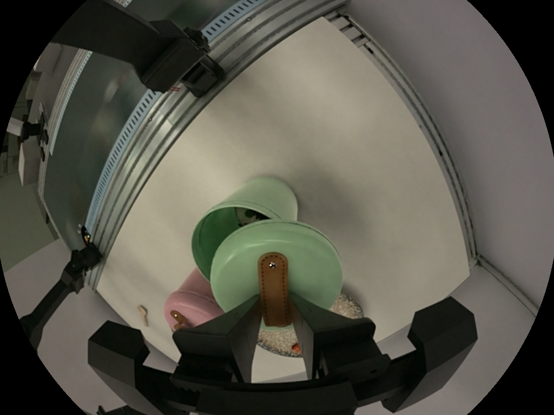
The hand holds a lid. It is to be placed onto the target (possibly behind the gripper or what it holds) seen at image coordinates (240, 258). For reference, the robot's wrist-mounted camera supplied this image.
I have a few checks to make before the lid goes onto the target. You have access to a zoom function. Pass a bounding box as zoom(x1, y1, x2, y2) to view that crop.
zoom(150, 145, 420, 415)
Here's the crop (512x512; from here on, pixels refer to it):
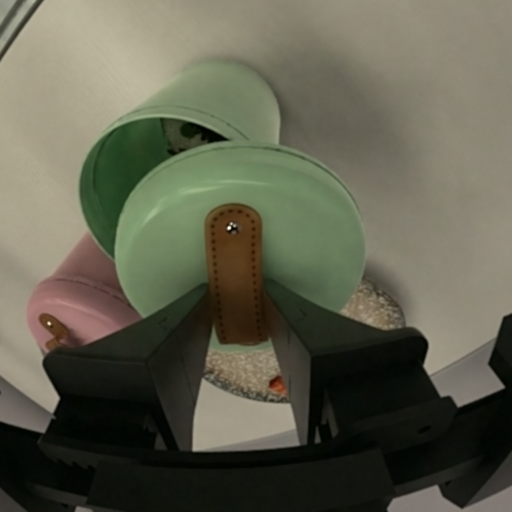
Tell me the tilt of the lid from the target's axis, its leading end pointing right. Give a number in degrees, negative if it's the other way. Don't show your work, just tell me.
-8
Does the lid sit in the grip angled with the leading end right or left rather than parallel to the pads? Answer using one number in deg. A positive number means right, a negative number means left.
0
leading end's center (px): (240, 252)
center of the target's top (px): (171, 215)
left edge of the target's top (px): (76, 180)
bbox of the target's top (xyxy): [76, 113, 277, 292]
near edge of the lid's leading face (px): (282, 144)
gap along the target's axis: 14 mm
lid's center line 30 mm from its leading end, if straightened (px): (233, 298)
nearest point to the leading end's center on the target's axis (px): (163, 231)
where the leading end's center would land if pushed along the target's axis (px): (243, 235)
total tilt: 8 deg
